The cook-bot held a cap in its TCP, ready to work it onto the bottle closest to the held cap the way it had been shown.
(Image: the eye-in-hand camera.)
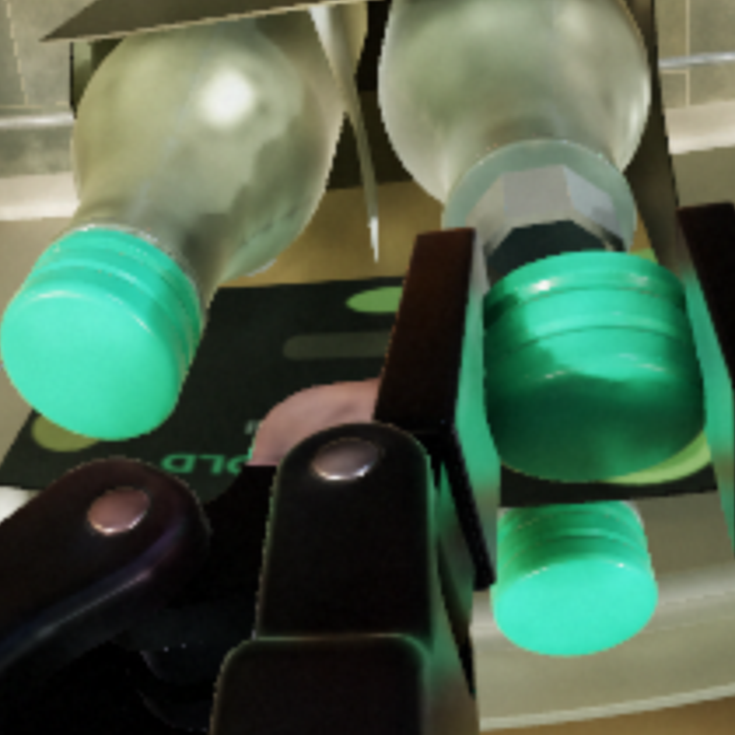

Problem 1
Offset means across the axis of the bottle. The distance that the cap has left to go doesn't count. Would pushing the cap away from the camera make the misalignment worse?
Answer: Yes
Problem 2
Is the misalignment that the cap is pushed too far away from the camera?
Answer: Yes
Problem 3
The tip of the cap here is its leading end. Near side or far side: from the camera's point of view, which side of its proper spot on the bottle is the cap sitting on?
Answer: Far side
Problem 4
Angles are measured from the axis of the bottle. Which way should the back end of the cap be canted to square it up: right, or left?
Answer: It should be canted right.
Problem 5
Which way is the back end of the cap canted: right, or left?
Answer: It's canted left.
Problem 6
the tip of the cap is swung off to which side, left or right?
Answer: right
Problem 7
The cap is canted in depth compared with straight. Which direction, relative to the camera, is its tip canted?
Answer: Toward the camera
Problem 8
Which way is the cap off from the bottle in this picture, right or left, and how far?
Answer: Right, 2.7 mm
